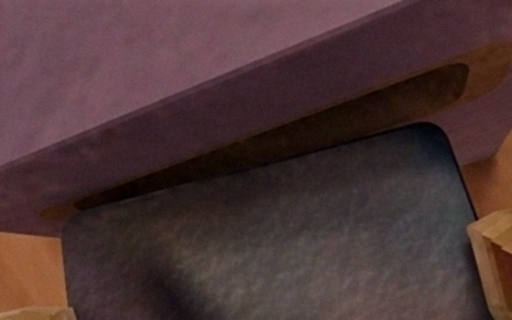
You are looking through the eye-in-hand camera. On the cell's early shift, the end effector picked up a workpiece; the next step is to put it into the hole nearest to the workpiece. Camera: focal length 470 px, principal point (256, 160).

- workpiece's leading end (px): (247, 173)
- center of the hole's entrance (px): (262, 154)
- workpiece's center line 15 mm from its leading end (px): (263, 242)
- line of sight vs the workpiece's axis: 75°
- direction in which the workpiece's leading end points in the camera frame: [-0.23, -0.93, 0.28]
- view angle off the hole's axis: 71°
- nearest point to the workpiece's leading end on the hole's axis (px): (266, 168)
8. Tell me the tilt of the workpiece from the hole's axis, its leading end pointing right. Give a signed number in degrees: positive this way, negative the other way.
1
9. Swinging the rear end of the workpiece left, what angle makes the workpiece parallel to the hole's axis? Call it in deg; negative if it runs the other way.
-1
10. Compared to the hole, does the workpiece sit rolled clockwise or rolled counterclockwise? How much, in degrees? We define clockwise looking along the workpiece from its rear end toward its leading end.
clockwise, 11°
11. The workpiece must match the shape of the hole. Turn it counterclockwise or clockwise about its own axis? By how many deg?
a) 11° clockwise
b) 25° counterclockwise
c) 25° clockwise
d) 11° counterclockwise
d
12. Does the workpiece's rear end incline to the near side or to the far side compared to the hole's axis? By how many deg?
far side, 2°
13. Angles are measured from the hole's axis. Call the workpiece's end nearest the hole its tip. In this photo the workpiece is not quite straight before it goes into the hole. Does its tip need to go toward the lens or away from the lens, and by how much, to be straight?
Away from the lens, 2°
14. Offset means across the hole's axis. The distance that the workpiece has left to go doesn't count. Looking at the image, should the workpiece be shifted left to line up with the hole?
No
